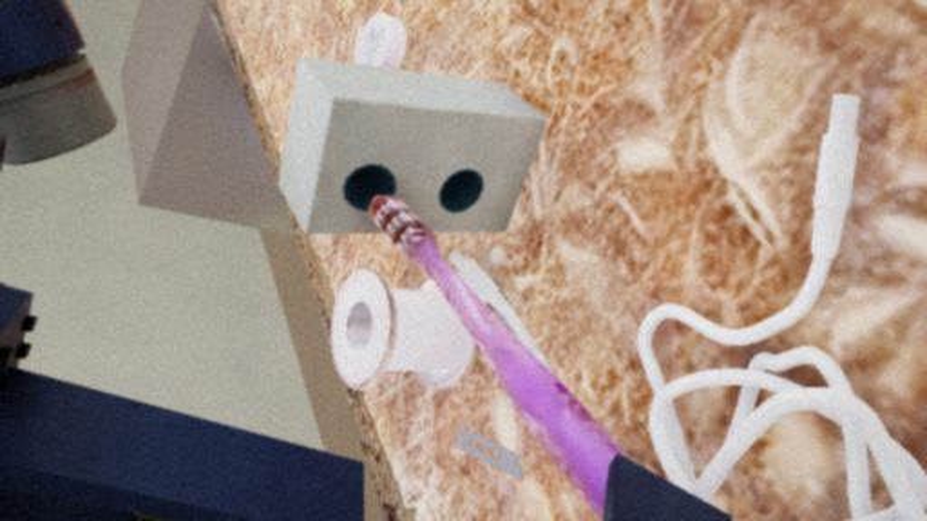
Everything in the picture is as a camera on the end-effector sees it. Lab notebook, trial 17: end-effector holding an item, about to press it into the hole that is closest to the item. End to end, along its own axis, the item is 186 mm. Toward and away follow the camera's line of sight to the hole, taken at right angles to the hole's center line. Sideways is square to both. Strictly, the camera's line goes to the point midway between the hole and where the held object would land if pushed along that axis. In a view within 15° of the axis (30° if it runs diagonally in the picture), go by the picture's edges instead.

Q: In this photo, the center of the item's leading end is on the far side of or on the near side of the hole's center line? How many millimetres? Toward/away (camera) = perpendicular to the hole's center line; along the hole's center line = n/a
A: 4.8 mm to the far side

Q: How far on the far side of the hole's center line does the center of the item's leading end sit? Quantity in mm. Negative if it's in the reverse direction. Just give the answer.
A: +4.8

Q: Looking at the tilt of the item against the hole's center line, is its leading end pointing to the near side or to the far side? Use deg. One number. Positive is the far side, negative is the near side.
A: -2

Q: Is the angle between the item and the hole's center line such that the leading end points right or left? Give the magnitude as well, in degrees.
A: 2° left
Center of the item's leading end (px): (380, 201)
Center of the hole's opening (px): (370, 188)
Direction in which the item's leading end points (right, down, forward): [-0.51, -0.57, 0.65]
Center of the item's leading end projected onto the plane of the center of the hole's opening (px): (377, 197)
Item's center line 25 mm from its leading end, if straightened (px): (409, 240)
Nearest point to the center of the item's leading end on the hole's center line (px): (373, 193)
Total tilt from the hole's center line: 3°
